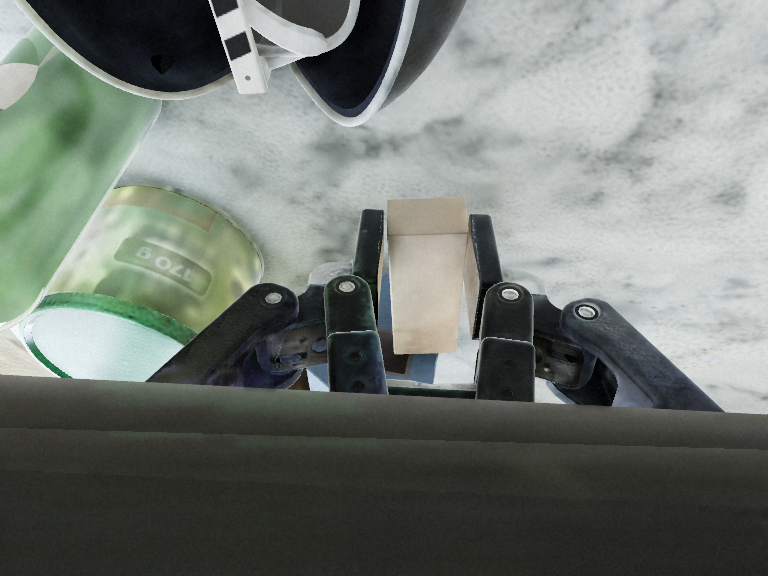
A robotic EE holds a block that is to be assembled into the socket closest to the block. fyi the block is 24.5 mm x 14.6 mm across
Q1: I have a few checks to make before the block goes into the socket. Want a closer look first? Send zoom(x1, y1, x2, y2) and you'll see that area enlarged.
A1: zoom(270, 170, 530, 430)
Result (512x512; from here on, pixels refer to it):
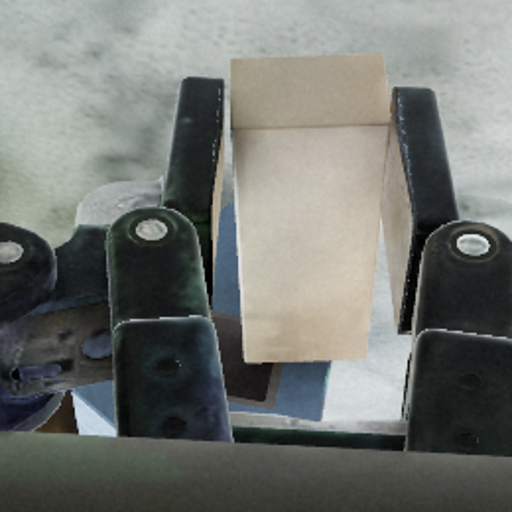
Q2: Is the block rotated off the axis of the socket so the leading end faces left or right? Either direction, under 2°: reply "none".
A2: Right
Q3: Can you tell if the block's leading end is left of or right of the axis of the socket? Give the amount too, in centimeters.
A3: Right, 1.9 cm
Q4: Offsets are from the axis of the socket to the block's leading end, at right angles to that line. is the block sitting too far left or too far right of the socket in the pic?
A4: too far right
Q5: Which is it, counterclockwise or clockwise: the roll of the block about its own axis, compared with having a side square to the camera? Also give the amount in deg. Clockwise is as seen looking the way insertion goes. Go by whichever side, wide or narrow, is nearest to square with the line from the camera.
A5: Counterclockwise, 4°
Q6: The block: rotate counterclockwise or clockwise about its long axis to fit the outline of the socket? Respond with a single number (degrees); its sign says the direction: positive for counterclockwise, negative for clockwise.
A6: -13
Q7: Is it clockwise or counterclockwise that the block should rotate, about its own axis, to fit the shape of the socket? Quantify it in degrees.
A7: Clockwise, 13°
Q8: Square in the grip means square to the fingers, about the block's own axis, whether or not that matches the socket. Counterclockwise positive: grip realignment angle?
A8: -3°
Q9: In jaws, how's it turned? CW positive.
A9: -3°
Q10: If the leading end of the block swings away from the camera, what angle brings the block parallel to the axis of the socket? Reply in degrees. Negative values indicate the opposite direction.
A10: -1
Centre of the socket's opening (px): (208,352)
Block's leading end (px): (303,330)
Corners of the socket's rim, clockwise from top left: (154,305), (280,329), (264,402), (133,376)
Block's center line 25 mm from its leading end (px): (305,264)
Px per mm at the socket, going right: 4.7
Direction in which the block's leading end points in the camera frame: [0.04, 0.56, 0.83]
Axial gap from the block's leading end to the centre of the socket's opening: 1.1 cm
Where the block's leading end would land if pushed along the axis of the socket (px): (300,356)
